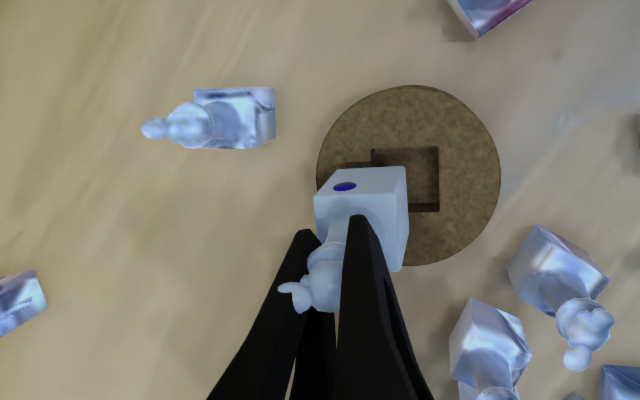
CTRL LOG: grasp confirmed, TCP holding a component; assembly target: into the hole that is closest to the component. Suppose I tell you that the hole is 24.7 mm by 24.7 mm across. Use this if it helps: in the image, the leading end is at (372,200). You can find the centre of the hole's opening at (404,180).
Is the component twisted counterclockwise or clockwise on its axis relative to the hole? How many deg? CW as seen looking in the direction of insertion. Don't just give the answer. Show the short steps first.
Across its leading end, its midline runs from (339,201) to (407,199)
Matched to the hole, that would run from (339,201) to (407,200)
So it's rolled about 1° counterclockwise
Final answer: counterclockwise, 1°
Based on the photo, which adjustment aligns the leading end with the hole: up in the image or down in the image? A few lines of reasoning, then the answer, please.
Leading end at (372,200), hole at (404,180)
Gap along the axis ≈ 15.8 mm
Pushed straight in, it lands at (377,190)
Its miss has a component of 11.7 px down in the image
Scale that way ≈ 2.62 px/mm
Offset = 11.7 / 2.62 = 4.5 mm
Final answer: up
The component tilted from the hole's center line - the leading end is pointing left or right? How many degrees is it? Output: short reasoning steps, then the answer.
Leading end at (372,200)
50 mm back along its center line: (345,257)
If it were straight, that would be at (349,245)
The difference has a component of 4.6 px left
At about 3.86 px/mm, that's 4.6 / 3.86 = 1.2 mm
Its rear end leans asin(1.2 / 50) = 1° that way, so its leading end points right
Final answer: right, 1°
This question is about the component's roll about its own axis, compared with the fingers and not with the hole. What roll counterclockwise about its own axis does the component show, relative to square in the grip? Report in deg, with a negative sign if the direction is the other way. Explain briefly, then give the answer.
Across its leading end, its midline runs from (339,201) to (407,199)
Square in the fingers, that would run from (339,206) to (406,194)
So it's rolled about 8° clockwise
Final answer: -8
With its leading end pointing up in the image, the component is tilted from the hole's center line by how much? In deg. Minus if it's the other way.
4
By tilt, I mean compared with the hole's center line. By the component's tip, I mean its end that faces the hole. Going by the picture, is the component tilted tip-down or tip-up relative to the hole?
tip-up
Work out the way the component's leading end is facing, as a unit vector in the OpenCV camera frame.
[0.24, -0.29, 0.93]
